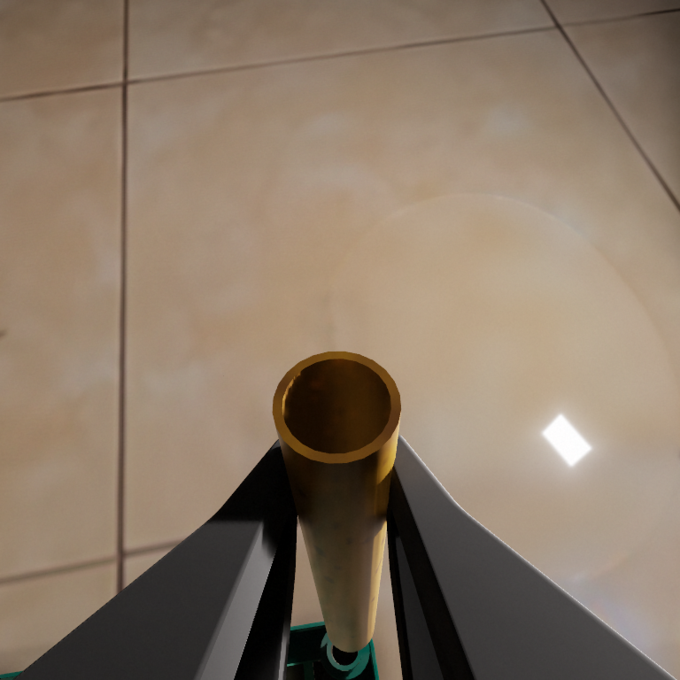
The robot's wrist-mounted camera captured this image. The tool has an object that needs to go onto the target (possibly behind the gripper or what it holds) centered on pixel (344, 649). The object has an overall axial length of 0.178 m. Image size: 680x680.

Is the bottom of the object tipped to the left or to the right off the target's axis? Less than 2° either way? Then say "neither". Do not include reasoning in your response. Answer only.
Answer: neither

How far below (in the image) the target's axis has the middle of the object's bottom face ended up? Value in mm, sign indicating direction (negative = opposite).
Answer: -8.4

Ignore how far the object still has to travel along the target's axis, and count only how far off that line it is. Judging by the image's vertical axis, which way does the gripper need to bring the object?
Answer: Down

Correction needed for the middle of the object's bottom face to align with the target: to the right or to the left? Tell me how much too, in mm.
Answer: Left, 2.6 mm

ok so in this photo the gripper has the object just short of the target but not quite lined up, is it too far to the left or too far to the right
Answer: too far to the right

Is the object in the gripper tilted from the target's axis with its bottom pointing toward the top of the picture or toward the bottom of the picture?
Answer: Down

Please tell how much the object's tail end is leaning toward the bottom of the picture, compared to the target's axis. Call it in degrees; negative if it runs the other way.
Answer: -7

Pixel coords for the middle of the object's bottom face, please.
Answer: [350, 625]

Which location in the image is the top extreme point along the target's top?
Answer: [344, 629]

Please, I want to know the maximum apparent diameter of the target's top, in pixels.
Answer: 41 px

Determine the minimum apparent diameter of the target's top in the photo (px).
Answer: 36 px

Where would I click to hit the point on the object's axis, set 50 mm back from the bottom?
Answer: [348, 596]

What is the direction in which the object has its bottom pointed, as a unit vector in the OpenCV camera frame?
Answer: [0.03, 0.59, 0.80]

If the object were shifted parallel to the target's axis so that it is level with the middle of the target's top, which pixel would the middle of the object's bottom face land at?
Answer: [350, 628]

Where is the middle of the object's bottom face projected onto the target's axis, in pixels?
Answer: [343, 648]
